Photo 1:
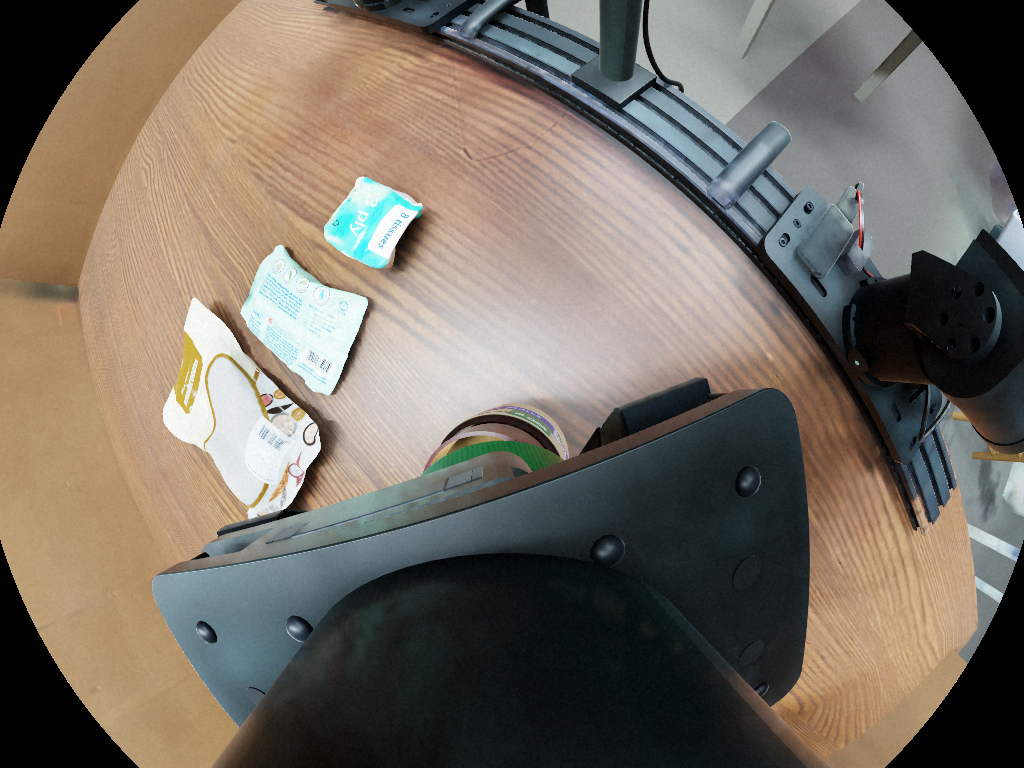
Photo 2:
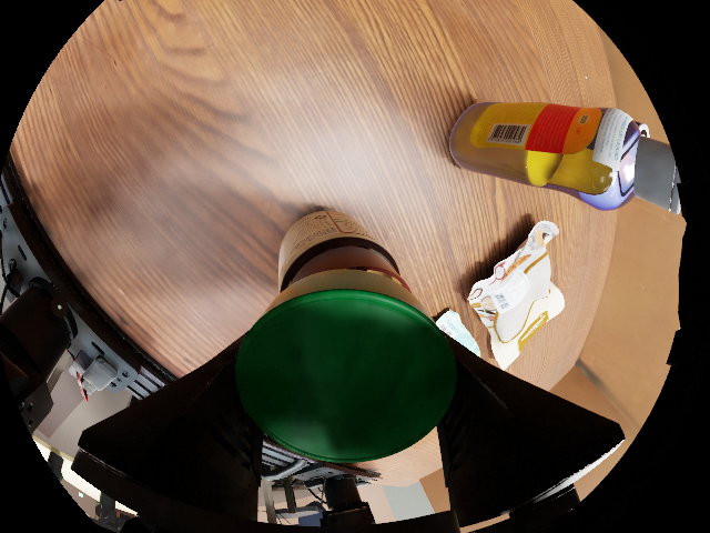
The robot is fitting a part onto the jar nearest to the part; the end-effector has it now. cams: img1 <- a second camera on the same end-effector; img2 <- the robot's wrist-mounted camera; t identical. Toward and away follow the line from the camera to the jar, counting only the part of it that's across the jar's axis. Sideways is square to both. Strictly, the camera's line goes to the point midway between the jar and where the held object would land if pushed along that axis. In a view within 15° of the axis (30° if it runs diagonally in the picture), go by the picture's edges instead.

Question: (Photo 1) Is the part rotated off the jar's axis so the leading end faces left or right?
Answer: left
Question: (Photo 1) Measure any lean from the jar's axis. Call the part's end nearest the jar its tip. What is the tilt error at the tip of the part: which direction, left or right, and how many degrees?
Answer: Left, 22°
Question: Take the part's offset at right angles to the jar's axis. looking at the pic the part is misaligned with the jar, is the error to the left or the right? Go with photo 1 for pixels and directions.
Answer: to the right
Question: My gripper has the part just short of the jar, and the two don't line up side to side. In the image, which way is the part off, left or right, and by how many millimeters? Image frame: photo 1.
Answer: Right, 10 mm
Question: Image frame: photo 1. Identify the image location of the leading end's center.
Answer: (498, 525)
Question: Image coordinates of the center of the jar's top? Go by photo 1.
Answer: (484, 499)
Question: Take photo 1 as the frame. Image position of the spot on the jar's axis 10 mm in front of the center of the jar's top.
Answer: (478, 507)
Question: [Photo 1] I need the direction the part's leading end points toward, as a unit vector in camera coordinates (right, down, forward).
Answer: [-0.15, -0.25, 0.96]
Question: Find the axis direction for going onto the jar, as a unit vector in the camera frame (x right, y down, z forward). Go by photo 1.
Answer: [0.18, -0.05, 0.98]
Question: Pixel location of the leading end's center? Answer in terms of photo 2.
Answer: (346, 359)
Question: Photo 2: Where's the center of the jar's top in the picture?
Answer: (355, 324)
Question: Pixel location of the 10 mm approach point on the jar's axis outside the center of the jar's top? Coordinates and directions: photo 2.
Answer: (361, 339)
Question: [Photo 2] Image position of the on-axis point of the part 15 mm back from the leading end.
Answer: (345, 383)
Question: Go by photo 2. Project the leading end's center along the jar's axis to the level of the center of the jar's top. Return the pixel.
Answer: (333, 321)
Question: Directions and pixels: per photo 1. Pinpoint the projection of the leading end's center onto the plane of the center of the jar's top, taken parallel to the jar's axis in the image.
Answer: (509, 503)
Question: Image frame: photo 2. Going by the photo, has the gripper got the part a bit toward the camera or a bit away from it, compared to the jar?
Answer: A bit toward the camera, 7 mm.
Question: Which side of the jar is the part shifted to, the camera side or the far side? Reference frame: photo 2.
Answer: The camera side, 7 mm.
